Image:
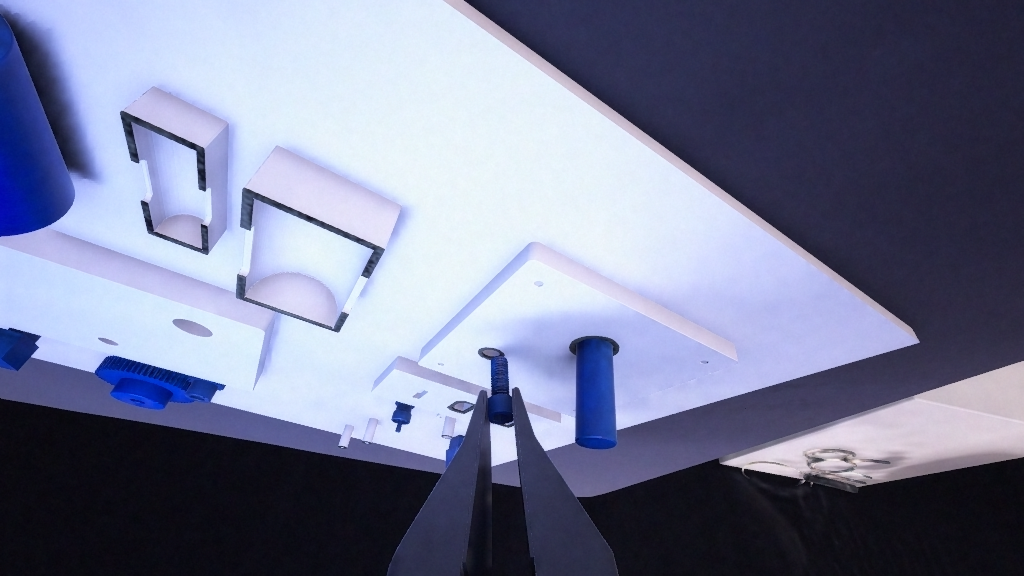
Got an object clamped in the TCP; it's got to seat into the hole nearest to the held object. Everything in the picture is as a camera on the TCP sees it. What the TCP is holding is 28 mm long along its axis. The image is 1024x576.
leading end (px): (499, 361)
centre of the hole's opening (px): (491, 354)
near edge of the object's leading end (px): (499, 356)
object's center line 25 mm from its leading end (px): (501, 411)
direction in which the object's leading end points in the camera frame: [-0.05, -0.73, 0.68]
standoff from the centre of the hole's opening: 5 mm
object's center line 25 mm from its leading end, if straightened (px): (492, 413)
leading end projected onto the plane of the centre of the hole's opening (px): (500, 350)
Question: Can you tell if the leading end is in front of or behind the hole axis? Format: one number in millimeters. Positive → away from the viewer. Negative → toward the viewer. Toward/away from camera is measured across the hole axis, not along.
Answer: -5
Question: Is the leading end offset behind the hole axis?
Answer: no
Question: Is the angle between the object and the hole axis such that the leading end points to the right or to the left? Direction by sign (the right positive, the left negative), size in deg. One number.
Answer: -8
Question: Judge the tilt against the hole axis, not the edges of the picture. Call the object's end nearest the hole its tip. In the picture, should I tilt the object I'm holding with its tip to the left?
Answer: No
